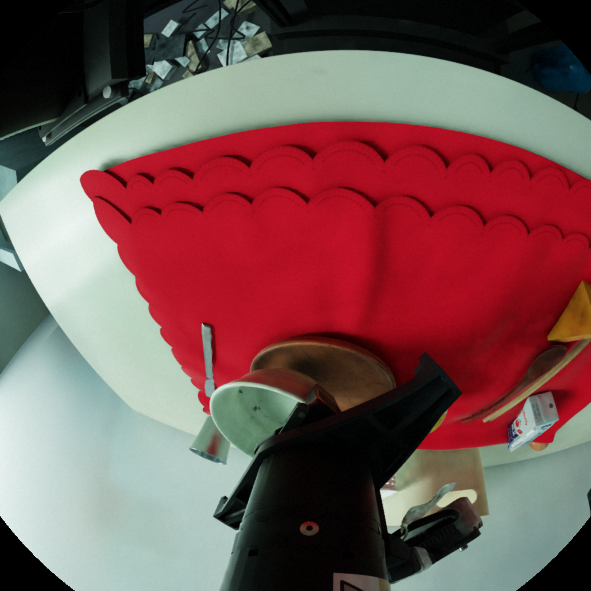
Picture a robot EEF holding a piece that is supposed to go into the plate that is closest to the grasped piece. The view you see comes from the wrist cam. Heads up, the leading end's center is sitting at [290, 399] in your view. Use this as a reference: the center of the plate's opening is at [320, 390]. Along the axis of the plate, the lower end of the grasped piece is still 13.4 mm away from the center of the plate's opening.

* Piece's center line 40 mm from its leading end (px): [275, 429]
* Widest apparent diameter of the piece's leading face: 82 px
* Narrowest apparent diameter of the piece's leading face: 52 px
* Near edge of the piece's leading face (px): [296, 370]
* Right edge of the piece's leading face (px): [330, 411]
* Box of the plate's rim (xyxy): [252, 345, 392, 419]
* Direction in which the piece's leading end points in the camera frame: [0.31, -0.38, 0.87]
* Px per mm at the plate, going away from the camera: 0.5
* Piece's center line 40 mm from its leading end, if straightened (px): [280, 435]
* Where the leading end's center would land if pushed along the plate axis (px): [293, 388]
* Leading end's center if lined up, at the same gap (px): [318, 402]
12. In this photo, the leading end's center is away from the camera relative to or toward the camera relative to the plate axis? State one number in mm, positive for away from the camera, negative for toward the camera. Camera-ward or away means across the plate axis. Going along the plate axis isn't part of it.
7
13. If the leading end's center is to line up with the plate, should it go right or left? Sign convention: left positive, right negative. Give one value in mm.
-28
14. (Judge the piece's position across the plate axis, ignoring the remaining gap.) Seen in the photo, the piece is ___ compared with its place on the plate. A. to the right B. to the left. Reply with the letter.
B
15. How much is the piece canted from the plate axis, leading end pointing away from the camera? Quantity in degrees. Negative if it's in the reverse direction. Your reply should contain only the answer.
15
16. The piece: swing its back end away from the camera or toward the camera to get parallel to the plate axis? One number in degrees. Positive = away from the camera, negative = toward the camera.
15
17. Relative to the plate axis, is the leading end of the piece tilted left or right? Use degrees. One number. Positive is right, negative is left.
7
